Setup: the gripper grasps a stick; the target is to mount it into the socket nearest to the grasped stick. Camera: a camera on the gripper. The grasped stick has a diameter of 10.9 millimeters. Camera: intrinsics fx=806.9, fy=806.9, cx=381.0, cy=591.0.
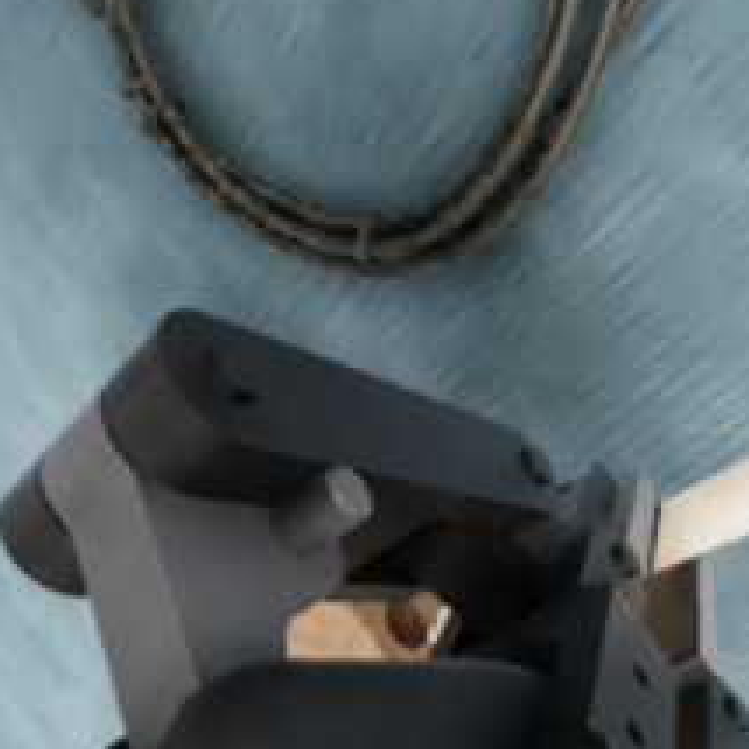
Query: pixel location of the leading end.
(434, 638)

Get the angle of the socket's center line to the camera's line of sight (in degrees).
50

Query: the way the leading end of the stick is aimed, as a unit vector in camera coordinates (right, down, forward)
[-0.63, 0.35, 0.69]

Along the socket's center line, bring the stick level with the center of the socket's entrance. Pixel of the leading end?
(426, 642)

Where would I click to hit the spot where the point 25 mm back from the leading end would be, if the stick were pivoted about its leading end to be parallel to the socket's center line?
(518, 594)

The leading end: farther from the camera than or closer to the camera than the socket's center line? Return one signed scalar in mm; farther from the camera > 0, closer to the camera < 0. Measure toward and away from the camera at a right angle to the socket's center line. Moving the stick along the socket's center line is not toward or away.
2.9

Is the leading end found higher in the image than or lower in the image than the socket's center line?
Lower

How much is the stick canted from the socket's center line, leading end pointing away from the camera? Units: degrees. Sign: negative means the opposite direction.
3

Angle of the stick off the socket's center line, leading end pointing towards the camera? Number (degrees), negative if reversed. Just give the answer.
-3

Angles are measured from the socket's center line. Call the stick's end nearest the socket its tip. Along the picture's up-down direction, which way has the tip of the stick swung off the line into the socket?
Upward

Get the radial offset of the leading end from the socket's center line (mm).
6.5
